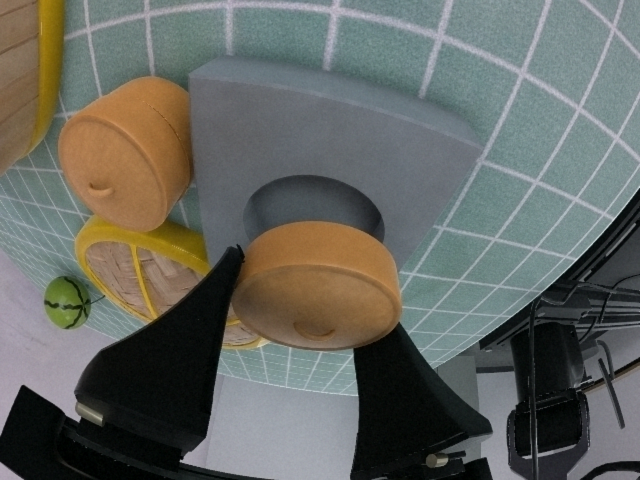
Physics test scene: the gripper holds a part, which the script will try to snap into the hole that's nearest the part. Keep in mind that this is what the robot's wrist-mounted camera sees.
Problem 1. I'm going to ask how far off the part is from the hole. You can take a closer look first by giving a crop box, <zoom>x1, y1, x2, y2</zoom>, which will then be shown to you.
<zoom>180, 70, 510, 400</zoom>
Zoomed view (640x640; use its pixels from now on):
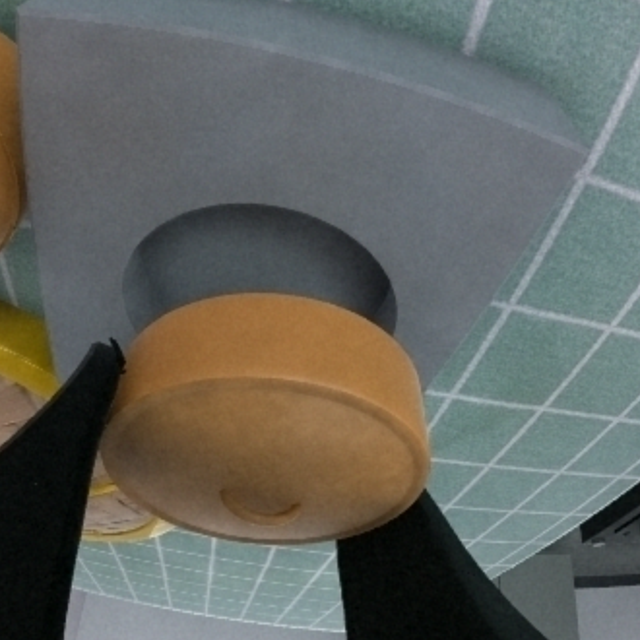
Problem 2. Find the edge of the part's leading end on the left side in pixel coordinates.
(120, 388)
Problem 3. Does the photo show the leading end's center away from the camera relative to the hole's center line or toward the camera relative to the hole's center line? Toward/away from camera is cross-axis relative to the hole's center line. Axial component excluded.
Away
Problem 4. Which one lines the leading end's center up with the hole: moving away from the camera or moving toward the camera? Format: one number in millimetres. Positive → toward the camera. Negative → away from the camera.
+2.5
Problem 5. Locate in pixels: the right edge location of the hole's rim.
(392, 338)
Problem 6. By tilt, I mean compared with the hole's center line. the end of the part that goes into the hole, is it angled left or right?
left
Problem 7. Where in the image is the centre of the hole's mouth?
(256, 318)
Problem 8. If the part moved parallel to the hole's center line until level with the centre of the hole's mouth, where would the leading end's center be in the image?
(278, 328)
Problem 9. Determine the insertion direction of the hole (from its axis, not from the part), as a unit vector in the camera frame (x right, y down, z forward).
[0.11, -0.75, 0.66]
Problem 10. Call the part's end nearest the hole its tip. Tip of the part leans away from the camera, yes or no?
Yes
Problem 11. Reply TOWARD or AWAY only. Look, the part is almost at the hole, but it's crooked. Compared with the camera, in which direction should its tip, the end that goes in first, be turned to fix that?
TOWARD
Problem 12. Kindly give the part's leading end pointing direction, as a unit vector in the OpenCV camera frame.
[0.06, -0.70, 0.71]
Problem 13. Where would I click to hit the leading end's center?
(268, 407)
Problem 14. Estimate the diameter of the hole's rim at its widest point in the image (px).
276 px
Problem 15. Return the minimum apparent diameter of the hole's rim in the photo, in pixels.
190 px
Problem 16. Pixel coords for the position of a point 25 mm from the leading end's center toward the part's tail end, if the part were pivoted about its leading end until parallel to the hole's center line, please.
(253, 521)
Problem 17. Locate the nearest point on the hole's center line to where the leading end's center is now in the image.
(243, 396)
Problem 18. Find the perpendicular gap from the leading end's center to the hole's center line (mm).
5.9 mm
